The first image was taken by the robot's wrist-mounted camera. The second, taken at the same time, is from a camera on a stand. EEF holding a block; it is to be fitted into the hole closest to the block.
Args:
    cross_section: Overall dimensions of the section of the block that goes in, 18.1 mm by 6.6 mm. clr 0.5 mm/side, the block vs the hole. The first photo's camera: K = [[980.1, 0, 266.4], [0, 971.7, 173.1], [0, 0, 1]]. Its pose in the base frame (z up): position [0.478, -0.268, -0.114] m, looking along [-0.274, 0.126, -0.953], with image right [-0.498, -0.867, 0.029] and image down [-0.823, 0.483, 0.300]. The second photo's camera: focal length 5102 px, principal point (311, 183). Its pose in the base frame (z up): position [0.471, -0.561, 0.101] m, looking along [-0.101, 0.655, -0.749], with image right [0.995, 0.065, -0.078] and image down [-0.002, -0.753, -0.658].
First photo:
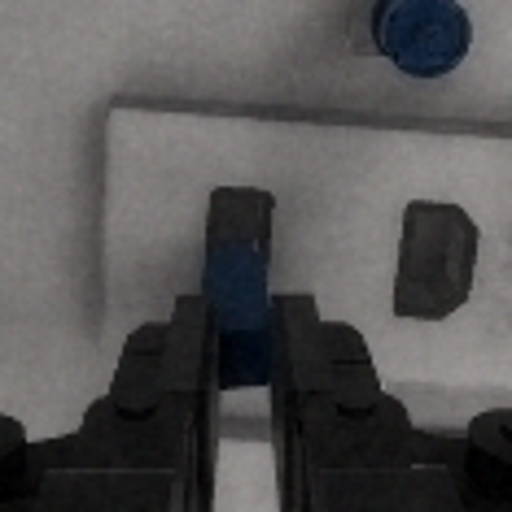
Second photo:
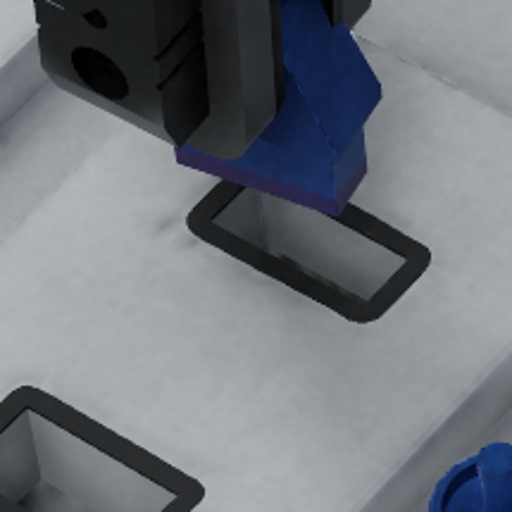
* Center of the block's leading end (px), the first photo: (239, 285)
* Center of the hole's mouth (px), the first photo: (237, 249)
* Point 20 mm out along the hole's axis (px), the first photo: (237, 294)
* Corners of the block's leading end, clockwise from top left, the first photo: (214, 241), (252, 236), (263, 329), (227, 333)
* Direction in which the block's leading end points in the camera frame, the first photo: [-0.05, -0.30, 0.95]
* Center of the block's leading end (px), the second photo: (271, 167)
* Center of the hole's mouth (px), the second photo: (308, 239)
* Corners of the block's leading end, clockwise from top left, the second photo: (206, 117), (368, 171), (338, 218), (175, 163)
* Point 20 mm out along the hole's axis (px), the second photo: (292, 103)
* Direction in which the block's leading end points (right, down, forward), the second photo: [0.09, 0.65, 0.76]
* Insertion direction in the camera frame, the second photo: [0.08, 0.66, 0.75]
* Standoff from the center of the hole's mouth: 0.92 cm
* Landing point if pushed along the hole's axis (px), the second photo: (279, 229)
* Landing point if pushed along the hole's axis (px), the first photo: (239, 265)
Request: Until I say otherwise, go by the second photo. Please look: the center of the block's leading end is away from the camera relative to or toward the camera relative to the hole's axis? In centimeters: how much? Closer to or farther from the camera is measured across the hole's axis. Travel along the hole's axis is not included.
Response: Away, 0.18 cm
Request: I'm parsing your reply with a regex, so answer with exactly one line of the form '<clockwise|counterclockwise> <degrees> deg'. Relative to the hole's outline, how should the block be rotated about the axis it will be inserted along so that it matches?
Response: clockwise 11 deg
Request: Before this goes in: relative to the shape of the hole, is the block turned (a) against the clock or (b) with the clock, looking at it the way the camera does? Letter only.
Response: a
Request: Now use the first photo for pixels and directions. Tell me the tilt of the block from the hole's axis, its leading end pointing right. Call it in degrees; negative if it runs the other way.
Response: -1
